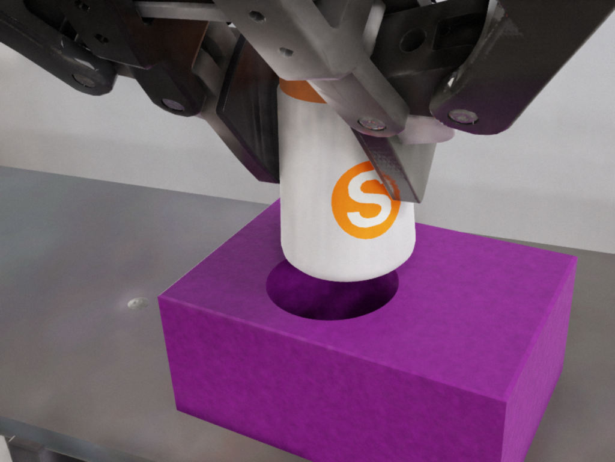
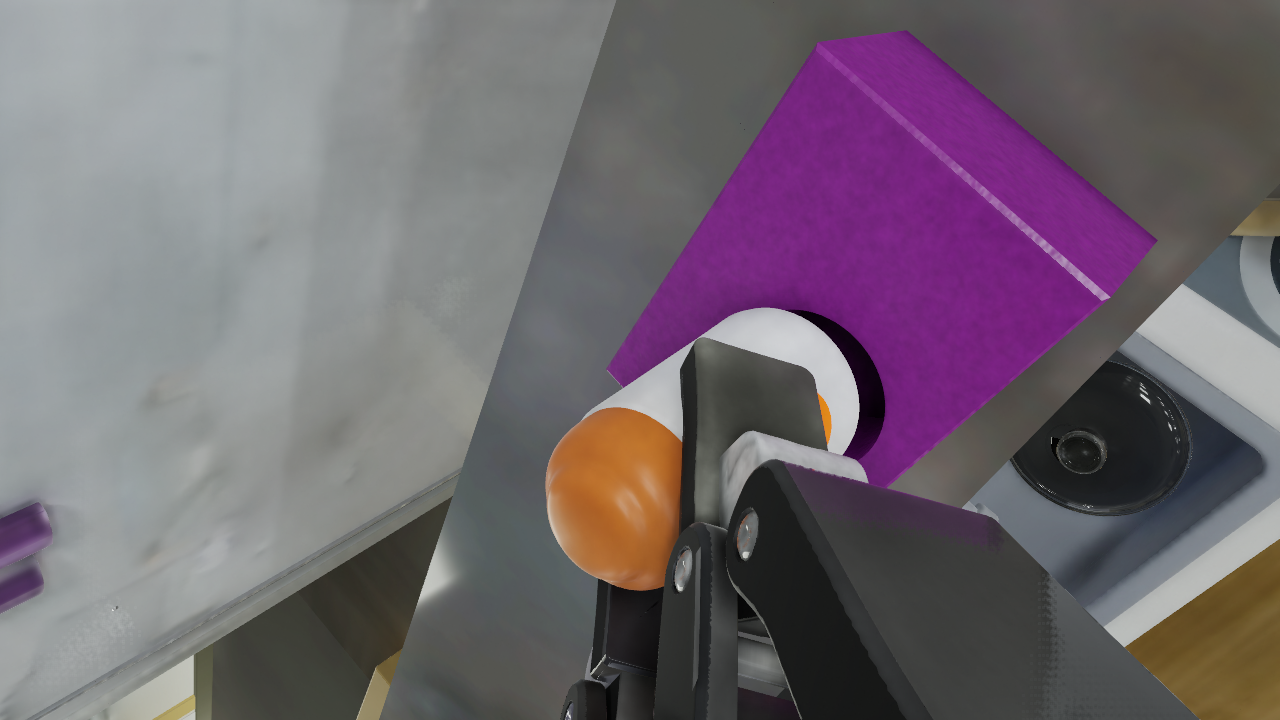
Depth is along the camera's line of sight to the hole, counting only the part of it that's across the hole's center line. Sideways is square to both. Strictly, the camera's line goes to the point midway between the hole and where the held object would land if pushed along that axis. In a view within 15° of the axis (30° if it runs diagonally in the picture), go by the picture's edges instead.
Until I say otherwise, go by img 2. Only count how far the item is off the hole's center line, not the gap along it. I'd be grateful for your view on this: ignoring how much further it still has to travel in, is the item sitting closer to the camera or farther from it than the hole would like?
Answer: closer
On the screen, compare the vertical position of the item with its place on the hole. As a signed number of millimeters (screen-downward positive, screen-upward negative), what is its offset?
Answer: -3.2 mm
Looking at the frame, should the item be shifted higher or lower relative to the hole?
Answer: Lower
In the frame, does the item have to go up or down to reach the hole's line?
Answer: It has to go down in the frame.
